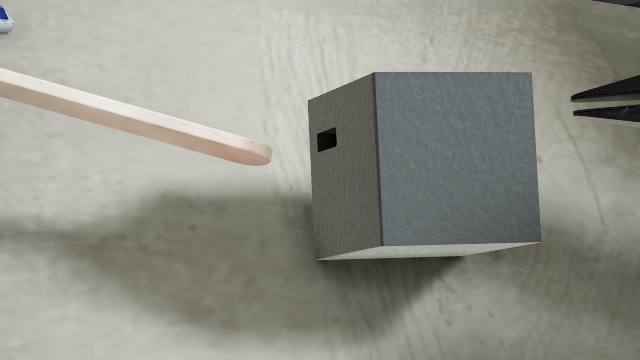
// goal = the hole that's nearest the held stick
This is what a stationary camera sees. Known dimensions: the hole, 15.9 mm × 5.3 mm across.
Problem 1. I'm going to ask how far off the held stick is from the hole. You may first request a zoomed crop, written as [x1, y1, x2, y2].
[130, 80, 410, 360]
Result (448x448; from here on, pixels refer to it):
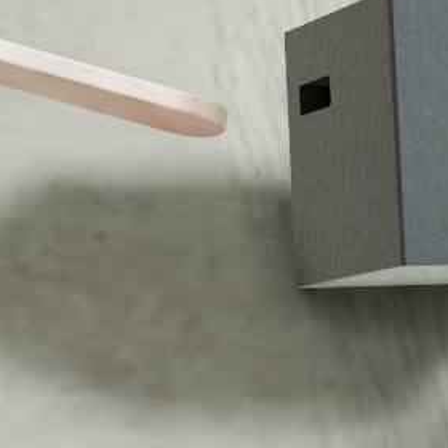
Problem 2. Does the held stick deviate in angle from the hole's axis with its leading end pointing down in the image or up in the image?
down
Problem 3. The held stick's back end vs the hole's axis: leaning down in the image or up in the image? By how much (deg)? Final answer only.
up, 15.3 deg
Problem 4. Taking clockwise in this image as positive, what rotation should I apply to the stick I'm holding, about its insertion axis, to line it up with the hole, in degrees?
+5.0°
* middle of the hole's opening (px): (314, 95)
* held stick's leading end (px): (222, 125)
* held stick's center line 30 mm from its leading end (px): (62, 80)
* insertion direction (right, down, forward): [0.94, -0.01, 0.33]
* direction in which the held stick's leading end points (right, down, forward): [0.89, 0.25, 0.38]
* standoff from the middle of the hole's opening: 16.9 mm
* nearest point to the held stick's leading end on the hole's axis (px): (221, 96)
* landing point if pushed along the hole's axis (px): (315, 124)
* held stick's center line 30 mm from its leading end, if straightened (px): (53, 127)
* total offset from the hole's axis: 5.0 mm
